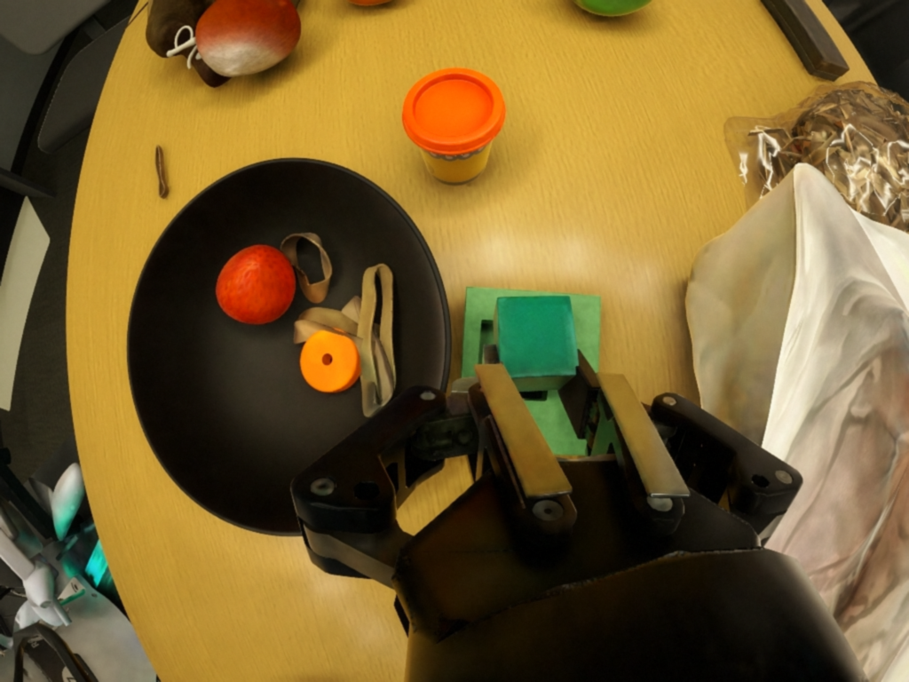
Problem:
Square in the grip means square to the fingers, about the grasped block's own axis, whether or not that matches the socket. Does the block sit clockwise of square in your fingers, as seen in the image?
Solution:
No

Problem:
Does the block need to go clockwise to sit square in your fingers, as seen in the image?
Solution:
Yes

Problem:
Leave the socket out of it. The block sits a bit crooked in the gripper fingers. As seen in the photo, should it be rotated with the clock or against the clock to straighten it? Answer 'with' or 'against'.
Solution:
with

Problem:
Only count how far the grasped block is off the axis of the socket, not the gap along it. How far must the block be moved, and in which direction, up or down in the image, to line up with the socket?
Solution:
2.7 mm down

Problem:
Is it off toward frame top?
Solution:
Yes

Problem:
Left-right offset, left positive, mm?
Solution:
-5.6 mm

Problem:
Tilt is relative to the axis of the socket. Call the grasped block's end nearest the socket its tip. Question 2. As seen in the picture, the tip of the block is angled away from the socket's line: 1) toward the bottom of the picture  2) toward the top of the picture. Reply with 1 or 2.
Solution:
1

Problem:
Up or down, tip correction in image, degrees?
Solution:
Up 16°

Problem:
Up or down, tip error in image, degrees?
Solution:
Down 16°

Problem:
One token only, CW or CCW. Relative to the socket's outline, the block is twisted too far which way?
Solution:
CCW

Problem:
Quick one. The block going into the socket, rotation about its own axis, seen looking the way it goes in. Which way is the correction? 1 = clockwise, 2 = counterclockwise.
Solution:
1
